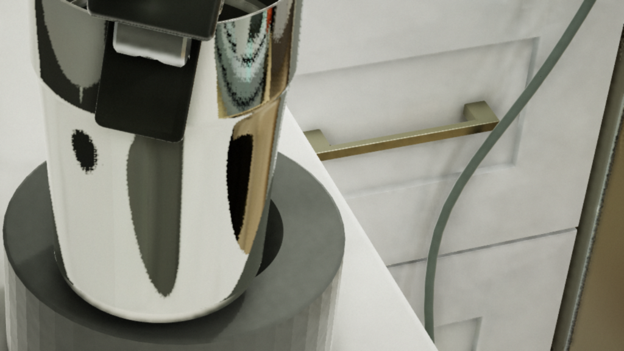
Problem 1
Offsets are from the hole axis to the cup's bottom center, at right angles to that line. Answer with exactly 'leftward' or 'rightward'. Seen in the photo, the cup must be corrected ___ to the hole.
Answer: rightward

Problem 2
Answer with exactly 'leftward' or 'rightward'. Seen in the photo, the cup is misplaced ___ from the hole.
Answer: leftward

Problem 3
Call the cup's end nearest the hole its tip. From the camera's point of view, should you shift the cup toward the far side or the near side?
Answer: The far side
